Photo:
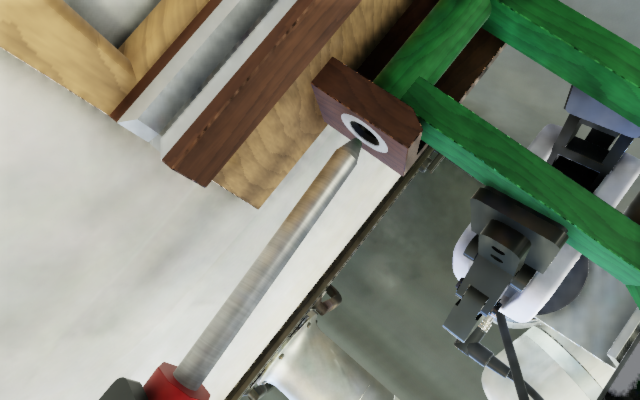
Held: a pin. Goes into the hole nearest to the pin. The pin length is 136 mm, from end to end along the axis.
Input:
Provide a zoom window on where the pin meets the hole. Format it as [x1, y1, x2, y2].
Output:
[290, 100, 400, 210]
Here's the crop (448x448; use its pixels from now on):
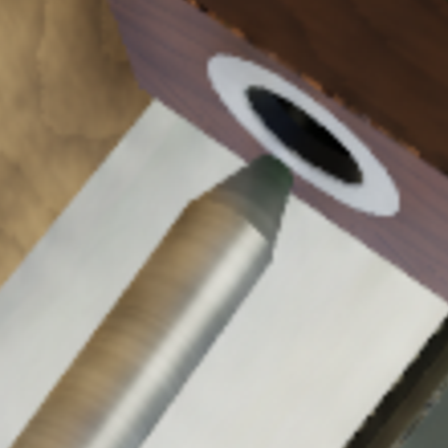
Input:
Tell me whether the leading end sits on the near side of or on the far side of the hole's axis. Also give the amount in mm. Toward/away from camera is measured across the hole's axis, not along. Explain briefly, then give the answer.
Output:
Leading end at (277, 165), hole at (304, 135)
Gap along the axis ≈ 2.9 mm
Pushed straight in, it lands at (298, 141)
Its miss has a component of 8.2 px to the far side
Scale that way ≈ 3.04 px/mm
Offset = 8.2 / 3.04 = 2.7 mm
=> 2.7 mm to the far side
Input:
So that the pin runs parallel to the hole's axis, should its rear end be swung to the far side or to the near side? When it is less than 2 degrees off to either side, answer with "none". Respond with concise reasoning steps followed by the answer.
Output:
If it were straight, the pin would be seen about 76° from end-on
It's seen about 66° from end-on
Its rear end leans 76 - 66 = 10° to the near side, so its leading end points to the far side
=> far side
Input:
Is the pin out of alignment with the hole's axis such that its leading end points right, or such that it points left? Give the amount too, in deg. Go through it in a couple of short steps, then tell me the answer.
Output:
Leading end at (277, 165)
20 mm back along its center line: (151, 341)
If it were straight, that would be at (136, 339)
The difference has a component of 13.1 px right
At about 11.5 px/mm, that's 13.1 / 11.5 = 1.1 mm
Its rear end leans asin(1.1 / 20) = 3° that way, so its leading end points left
=> 3 degrees left
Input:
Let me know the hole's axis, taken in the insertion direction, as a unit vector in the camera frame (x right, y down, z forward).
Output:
[0.63, -0.77, 0.07]
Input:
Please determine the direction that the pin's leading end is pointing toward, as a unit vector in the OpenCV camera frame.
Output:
[0.56, -0.79, 0.24]
